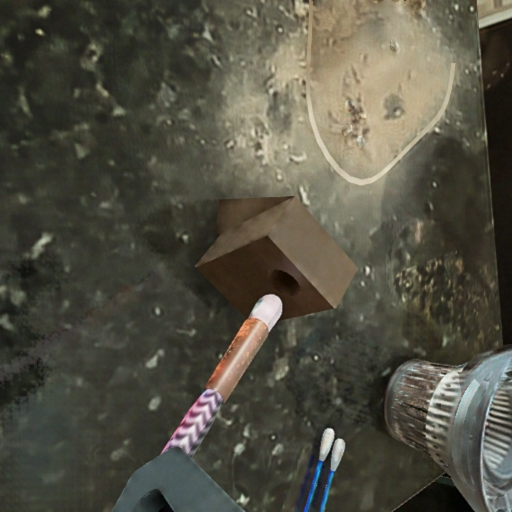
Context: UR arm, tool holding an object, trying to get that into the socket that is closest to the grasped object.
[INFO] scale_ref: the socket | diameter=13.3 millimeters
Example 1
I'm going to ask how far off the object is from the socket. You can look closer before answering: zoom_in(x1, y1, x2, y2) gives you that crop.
zoom_in(200, 230, 350, 380)
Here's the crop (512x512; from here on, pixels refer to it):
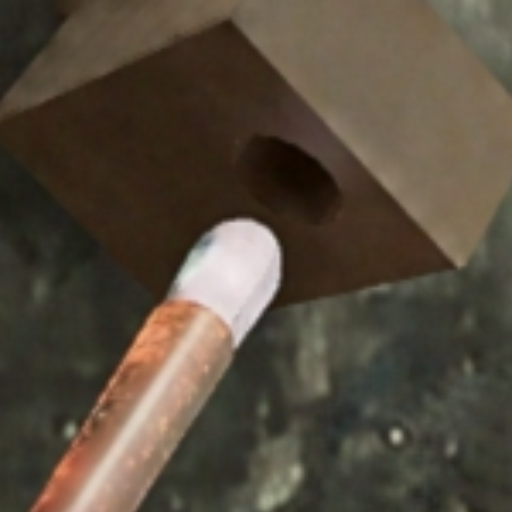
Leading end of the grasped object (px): (257, 233)
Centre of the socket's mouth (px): (286, 180)
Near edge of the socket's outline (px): (306, 150)
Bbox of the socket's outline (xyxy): [231, 134, 342, 224]
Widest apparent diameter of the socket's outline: 126 px
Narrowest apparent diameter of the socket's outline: 68 px
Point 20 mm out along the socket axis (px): (193, 321)
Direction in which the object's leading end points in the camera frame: [0.42, -0.58, 0.70]
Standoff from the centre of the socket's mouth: 4.8 mm
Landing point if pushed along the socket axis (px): (278, 201)
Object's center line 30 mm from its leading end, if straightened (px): (112, 454)
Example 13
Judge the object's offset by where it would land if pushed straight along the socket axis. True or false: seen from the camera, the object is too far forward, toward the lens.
False
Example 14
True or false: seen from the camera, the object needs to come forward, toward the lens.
True
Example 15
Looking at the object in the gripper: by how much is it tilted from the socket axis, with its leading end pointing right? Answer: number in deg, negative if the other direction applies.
-1
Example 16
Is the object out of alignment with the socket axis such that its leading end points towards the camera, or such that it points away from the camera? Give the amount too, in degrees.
Away, 11°
